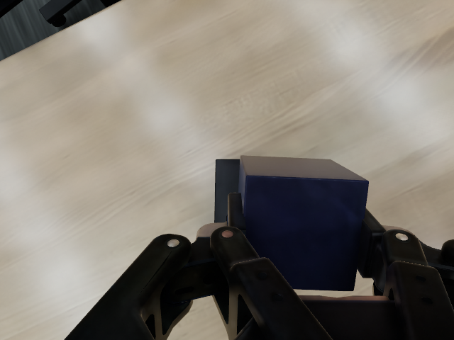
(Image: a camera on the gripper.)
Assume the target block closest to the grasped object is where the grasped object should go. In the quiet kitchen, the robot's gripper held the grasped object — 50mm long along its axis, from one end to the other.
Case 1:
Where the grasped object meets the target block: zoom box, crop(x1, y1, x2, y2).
crop(160, 50, 400, 290)
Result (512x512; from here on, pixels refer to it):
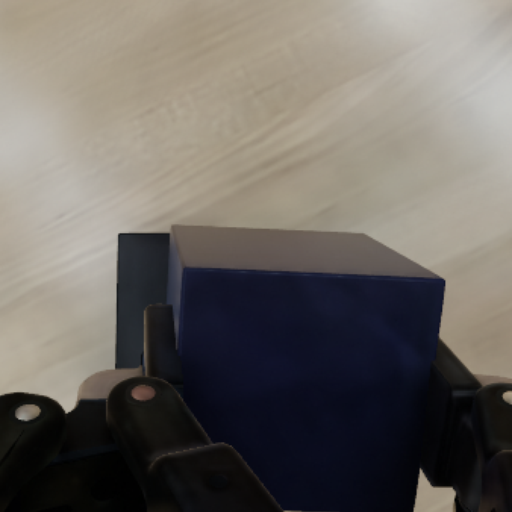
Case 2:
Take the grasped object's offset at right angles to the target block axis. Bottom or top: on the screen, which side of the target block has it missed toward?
top
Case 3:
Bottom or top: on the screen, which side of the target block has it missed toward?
top
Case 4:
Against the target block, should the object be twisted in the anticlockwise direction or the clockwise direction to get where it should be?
anticlockwise
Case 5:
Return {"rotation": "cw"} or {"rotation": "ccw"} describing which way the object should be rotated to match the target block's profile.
{"rotation": "ccw"}
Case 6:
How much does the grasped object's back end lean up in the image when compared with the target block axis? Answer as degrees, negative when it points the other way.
-18
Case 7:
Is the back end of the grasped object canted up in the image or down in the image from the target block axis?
Down
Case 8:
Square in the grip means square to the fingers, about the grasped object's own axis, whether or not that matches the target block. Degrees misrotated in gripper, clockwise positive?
+2°
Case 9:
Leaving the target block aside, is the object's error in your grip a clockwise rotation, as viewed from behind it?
Yes
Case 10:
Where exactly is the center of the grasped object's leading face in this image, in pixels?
(260, 321)
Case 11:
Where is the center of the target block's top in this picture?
(226, 343)
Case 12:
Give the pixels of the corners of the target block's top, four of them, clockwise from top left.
(116, 231), (340, 231), (343, 461), (112, 454)
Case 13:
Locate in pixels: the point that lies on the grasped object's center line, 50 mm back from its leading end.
(302, 398)
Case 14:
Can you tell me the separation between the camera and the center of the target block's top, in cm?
21.3 cm
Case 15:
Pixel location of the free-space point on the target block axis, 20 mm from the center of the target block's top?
(228, 345)
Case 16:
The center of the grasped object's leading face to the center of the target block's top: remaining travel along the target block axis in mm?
Can't tell exactly when looking along the axis: about 14 to 36 mm. A side view would settle it.
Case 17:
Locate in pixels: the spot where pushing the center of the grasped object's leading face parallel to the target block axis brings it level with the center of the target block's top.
(254, 321)
